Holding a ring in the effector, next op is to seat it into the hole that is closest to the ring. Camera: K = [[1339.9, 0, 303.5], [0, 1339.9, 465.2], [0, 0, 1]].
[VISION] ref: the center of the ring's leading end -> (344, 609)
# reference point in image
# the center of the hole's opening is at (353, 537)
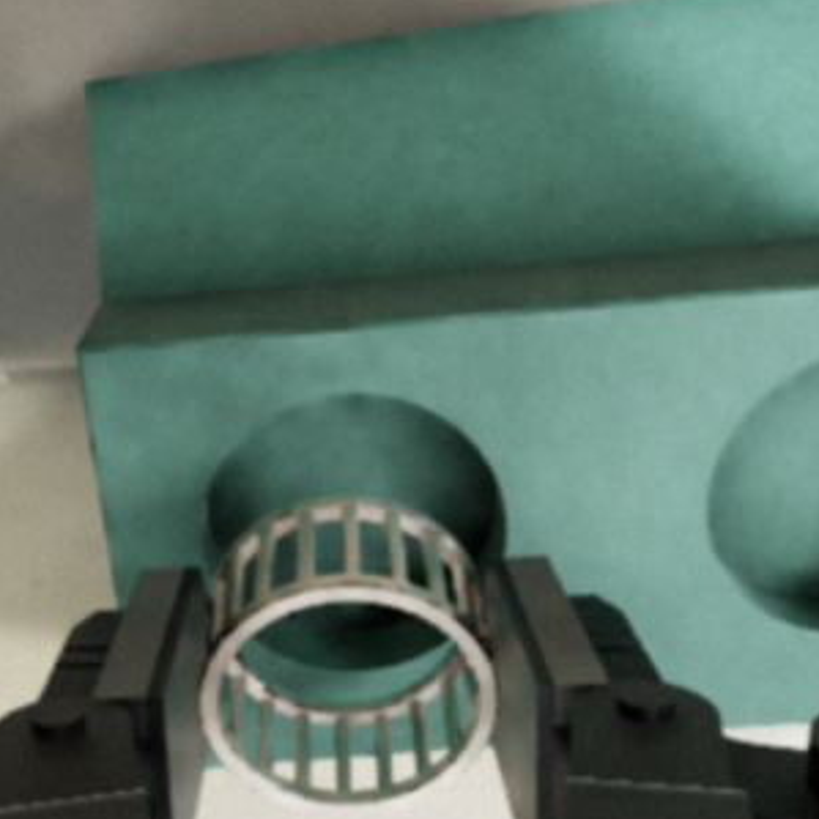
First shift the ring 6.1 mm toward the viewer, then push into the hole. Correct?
No. Tilt the ring's back end 8° toward the viewer, pivoting on its leading end. Then make that move, and slide it straight in.
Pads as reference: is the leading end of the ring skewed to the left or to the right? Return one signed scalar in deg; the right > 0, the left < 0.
0
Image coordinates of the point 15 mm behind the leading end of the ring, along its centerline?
(347, 690)
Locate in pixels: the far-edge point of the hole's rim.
(361, 670)
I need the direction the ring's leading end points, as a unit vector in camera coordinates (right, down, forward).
[0.00, -0.51, 0.86]
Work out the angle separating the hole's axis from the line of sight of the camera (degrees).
25°
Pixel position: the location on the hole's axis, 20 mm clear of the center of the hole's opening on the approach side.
(359, 614)
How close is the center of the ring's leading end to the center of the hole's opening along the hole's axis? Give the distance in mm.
7.3 mm
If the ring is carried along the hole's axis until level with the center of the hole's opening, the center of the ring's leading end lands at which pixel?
(343, 582)
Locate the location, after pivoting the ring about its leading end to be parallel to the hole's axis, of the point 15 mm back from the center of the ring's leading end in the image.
(347, 673)
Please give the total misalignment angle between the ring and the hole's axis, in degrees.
8°
